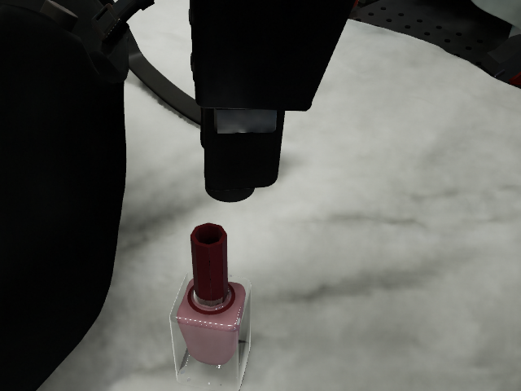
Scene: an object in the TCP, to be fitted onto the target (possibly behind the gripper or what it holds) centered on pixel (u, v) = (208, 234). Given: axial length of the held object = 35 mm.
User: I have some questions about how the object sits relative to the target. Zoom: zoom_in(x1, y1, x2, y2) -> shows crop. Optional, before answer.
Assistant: zoom_in(160, 140, 280, 260)
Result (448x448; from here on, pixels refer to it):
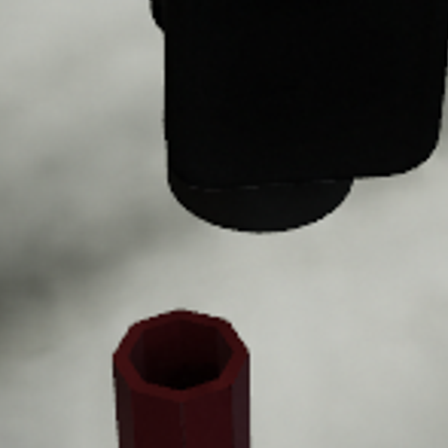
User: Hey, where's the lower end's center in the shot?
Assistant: (260,174)
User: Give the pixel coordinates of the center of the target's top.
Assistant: (180,354)
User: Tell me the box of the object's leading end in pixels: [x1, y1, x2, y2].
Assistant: [167, 116, 353, 235]
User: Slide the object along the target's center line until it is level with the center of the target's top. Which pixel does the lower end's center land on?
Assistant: (262,319)
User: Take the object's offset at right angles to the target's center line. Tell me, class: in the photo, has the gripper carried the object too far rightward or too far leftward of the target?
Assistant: It has carried it too far rightward.
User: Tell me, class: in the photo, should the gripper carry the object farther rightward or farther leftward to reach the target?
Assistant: It should carry it farther leftward.
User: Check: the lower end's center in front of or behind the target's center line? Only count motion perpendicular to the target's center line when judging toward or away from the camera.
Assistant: behind
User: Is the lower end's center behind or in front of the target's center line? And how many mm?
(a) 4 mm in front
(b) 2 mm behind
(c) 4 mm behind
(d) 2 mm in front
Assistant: c
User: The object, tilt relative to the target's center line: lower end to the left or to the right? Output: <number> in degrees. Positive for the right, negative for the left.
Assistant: -1
